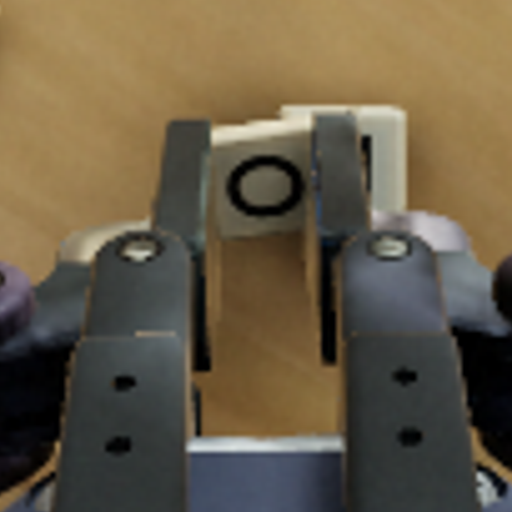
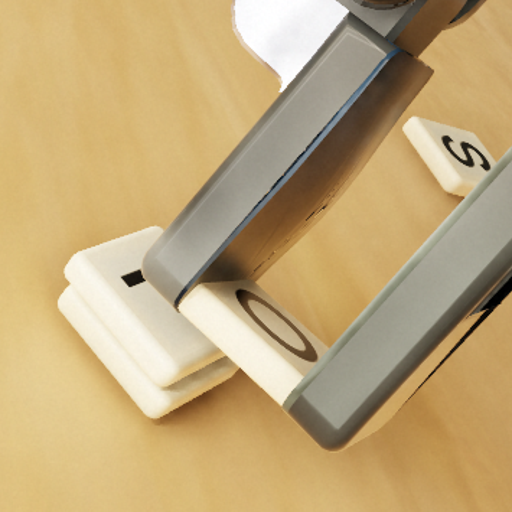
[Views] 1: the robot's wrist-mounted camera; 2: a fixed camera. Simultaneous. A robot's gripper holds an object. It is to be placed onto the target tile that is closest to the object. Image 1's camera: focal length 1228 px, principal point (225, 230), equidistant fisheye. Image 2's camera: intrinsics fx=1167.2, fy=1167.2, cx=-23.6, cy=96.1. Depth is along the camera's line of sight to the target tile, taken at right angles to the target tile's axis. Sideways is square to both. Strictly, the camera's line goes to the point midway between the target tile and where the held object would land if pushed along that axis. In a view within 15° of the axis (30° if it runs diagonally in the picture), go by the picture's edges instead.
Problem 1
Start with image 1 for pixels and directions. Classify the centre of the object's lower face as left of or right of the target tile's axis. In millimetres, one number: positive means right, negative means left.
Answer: -12

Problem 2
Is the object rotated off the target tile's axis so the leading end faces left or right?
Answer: Left

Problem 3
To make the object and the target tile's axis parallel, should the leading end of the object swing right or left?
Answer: Right

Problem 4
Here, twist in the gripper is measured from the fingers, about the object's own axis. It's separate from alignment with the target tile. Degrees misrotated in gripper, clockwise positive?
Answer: -7.6°

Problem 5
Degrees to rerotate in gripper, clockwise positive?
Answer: +7.6°

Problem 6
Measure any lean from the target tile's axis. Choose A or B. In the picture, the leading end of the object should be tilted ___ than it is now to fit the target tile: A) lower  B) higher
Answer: A

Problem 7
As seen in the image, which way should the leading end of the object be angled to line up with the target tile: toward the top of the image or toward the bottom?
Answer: bottom

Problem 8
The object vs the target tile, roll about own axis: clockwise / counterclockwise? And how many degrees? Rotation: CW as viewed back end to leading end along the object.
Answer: Counterclockwise, 7.1 degrees

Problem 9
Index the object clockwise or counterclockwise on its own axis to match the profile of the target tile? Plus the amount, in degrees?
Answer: Clockwise, 7.1 degrees
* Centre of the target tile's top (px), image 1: (345, 170)
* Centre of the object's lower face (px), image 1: (265, 173)
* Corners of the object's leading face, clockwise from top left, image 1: (194, 129), (316, 111), (332, 216), (216, 232)
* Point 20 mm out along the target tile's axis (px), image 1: (342, 200)
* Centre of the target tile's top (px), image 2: (167, 290)
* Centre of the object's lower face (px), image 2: (254, 350)
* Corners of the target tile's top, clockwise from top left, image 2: (72, 250), (160, 219), (259, 329), (176, 373)
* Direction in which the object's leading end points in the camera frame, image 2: [-0.57, 0.78, 0.27]
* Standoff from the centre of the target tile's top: 4 mm
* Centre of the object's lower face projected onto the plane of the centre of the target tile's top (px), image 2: (235, 370)
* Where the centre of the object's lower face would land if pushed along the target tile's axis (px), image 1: (267, 168)

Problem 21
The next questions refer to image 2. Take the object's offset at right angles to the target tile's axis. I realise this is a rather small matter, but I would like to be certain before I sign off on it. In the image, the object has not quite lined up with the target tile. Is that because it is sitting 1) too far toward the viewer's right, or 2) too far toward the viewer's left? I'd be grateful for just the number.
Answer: 1

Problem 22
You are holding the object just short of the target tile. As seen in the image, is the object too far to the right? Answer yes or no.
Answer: Yes

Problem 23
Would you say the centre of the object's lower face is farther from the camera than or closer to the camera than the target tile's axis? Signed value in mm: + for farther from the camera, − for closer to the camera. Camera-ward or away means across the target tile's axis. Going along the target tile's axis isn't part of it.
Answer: -3

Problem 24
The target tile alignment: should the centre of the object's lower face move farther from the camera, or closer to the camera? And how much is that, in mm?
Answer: Farther, 3 mm
